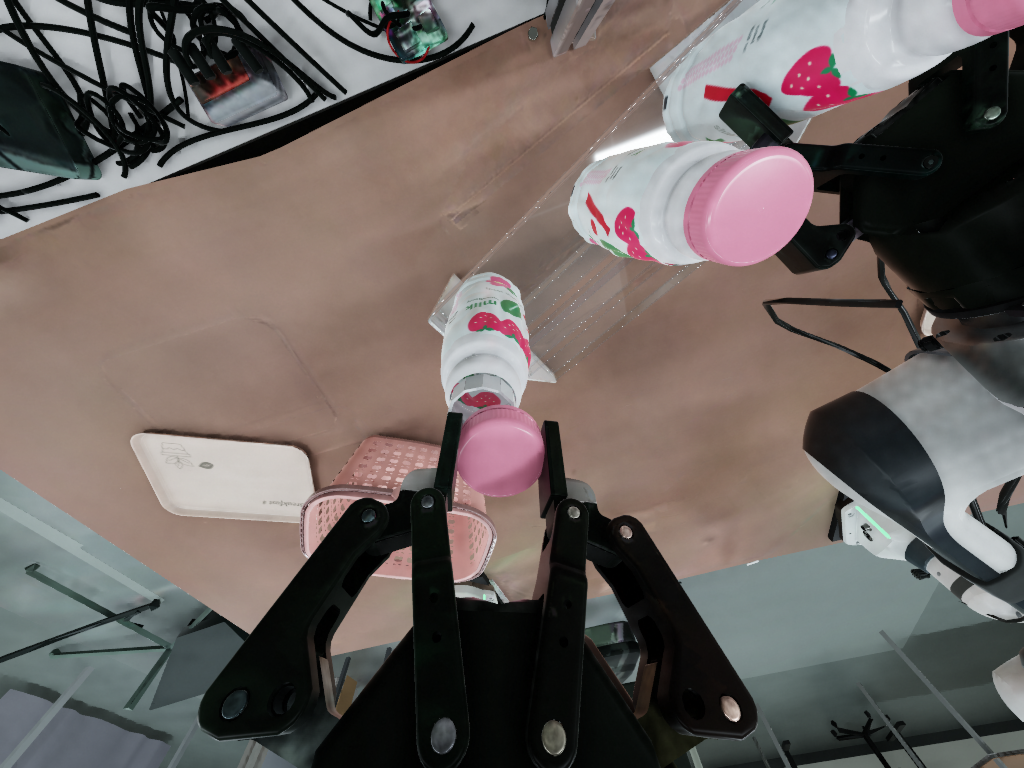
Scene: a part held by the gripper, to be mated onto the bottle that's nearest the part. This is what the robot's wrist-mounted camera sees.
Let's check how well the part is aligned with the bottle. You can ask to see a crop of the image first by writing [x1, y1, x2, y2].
[370, 320, 570, 520]
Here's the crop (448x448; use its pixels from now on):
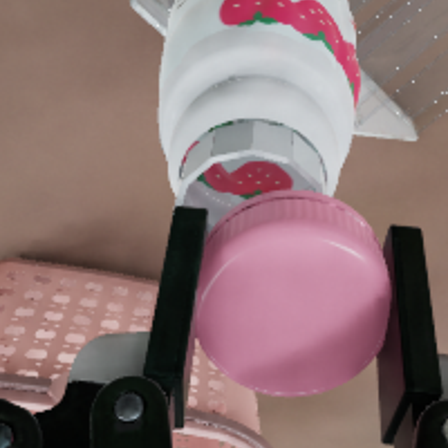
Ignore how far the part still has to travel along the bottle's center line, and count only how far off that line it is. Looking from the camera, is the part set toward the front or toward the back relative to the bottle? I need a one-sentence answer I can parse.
It is set toward the back.
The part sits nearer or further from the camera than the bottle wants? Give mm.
Further, 7.6 mm.
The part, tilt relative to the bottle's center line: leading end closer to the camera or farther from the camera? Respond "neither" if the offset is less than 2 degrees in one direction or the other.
Farther
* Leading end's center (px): (291, 275)
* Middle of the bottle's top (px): (251, 216)
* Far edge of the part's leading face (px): (289, 355)
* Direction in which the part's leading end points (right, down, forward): [-0.05, -0.33, 0.94]
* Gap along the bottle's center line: 10.9 mm
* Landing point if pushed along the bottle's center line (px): (291, 244)
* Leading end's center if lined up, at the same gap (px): (249, 247)
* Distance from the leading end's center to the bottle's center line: 11.7 mm
